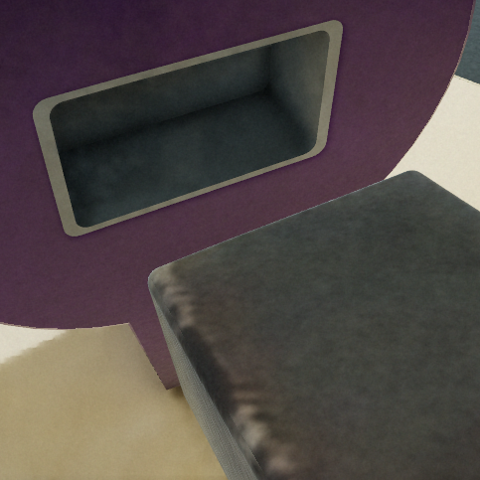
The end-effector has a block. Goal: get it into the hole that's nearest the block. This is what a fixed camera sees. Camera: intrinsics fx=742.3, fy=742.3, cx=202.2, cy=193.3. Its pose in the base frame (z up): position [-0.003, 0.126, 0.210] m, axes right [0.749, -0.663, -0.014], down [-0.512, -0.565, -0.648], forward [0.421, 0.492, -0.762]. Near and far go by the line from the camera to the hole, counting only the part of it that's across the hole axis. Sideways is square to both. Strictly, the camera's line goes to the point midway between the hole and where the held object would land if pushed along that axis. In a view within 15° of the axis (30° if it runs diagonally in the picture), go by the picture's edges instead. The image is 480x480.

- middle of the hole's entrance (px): [199, 131]
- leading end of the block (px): [293, 277]
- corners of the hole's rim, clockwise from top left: [47, 106], [333, 22], [314, 150], [76, 231]
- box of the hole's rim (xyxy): [47, 22, 333, 231]
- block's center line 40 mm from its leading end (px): [441, 444]
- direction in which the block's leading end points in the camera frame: [-0.37, -0.44, 0.82]
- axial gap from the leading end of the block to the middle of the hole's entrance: 36.8 mm
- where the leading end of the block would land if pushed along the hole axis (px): [207, 137]
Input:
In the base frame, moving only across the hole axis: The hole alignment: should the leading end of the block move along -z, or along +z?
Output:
+z
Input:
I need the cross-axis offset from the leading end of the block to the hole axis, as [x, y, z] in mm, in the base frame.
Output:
[-1.6, 0.5, 2.3]
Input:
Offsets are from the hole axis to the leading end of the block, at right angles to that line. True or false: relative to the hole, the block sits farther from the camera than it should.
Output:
True
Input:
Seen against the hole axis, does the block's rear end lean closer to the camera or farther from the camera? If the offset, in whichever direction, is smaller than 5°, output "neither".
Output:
closer
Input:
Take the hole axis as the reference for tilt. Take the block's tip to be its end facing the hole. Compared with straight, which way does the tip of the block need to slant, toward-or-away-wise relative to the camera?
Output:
Toward the camera
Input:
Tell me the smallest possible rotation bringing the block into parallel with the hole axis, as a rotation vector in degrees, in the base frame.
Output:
[19, -6, 0]
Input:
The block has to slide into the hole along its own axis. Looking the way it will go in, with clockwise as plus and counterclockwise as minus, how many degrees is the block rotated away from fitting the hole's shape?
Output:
-3°
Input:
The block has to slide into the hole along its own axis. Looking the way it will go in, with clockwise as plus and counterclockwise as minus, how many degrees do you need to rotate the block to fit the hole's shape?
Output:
+3°
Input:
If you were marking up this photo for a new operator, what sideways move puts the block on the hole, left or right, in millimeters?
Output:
Left, 0.7 mm
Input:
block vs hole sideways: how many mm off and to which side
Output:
0.7 mm, right
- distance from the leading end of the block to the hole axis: 2.9 mm
